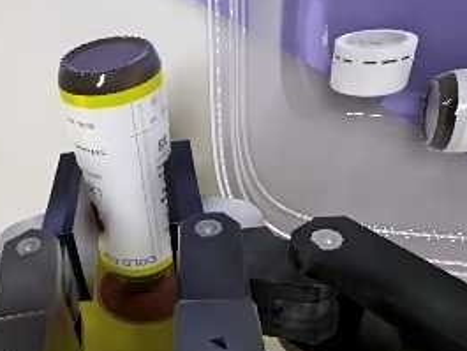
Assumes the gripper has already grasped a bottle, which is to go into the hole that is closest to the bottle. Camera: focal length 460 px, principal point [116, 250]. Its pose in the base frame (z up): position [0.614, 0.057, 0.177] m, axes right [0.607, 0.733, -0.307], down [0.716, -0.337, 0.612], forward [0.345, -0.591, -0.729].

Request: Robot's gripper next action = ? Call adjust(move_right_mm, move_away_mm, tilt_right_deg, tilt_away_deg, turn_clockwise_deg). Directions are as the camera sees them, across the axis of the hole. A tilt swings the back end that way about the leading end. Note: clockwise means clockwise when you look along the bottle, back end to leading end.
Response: adjust(-0.1, -4.0, 2, 6, 0)
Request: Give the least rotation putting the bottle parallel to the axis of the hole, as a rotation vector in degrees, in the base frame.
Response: [-3, -5, 1]
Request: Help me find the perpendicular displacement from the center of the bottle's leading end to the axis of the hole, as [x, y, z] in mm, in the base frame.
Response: [0.7, 1.1, 3.8]
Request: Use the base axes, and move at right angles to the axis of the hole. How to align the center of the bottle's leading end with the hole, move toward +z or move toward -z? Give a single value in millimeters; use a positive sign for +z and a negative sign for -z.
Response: +4
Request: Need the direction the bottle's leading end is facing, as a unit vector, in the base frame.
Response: [0.85, -0.52, -0.10]
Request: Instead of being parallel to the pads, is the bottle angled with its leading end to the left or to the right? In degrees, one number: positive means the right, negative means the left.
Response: 0
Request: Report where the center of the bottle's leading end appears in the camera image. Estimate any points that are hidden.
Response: [144, 271]
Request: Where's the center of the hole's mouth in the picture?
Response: [146, 287]
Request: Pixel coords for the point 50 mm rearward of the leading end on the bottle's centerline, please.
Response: [120, 134]
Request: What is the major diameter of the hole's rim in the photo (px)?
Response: 93 px
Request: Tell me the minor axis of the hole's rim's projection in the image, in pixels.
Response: 63 px
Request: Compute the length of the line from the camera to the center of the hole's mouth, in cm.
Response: 14.8 cm
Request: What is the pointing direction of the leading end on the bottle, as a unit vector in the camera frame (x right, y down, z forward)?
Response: [0.16, 0.72, 0.68]
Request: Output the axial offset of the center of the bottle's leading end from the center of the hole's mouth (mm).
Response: 3 mm
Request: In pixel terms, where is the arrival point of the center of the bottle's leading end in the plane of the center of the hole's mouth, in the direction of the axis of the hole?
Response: [145, 279]
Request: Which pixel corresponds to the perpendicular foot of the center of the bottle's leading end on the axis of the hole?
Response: [145, 280]
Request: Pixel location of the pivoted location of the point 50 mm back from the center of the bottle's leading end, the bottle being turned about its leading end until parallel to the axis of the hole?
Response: [124, 124]
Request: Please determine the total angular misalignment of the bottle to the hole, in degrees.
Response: 6°
